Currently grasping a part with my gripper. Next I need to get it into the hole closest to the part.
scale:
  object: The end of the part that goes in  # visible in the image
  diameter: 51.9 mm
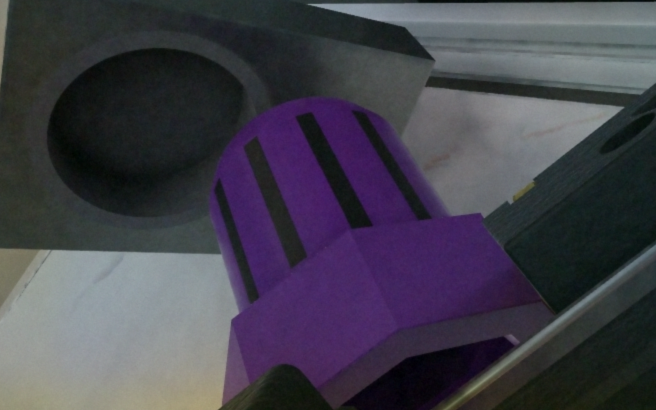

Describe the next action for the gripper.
Swing the part's tail end 3° closer to the camera, pivoting on its leading end. Move the part 32.6 mm left and 8.5 mm closer to the camera. Then push it straight in.
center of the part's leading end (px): [303, 170]
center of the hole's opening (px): [158, 139]
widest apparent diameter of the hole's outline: 211 px
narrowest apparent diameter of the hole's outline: 168 px
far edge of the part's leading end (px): [319, 228]
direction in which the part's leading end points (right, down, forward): [-0.37, -0.62, 0.69]
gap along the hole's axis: 22.4 mm
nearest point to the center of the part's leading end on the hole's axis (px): [170, 189]
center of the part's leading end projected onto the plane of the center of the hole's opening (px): [281, 124]
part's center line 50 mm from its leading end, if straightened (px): [371, 309]
